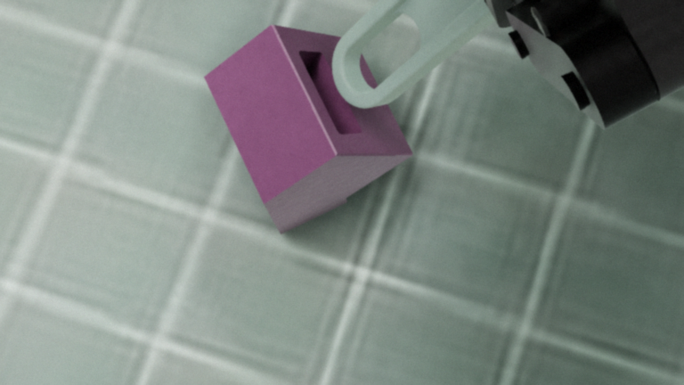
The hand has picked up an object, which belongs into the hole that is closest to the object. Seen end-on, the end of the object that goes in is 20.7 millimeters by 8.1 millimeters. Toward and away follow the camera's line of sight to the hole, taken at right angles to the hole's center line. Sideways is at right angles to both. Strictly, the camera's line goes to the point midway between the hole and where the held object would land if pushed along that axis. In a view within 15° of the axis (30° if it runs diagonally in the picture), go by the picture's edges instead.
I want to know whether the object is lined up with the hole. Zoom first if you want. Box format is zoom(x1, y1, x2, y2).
zoom(220, 0, 480, 260)
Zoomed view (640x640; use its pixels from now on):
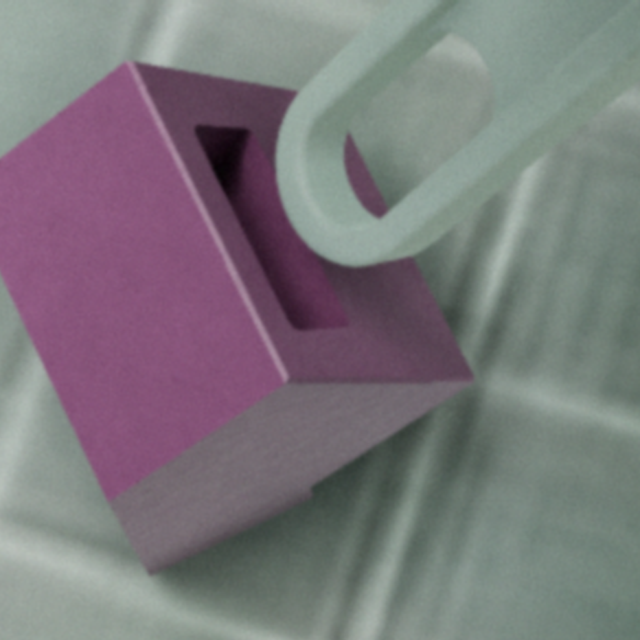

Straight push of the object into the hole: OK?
Not yet. Swing the object's back end 4.7 deg down in the image and 11.2 deg farther from the camera, pivoting on its leading end. Shift the object 4 mm closer to the camera. Then push it straight in.
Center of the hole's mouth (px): (272, 226)
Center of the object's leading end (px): (307, 215)
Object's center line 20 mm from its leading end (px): (431, 108)
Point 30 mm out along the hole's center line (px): (496, 67)
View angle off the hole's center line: 65.1 deg
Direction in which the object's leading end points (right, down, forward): [-0.62, 0.48, 0.63]
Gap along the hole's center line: 2 mm
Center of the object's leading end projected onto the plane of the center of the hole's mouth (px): (290, 227)
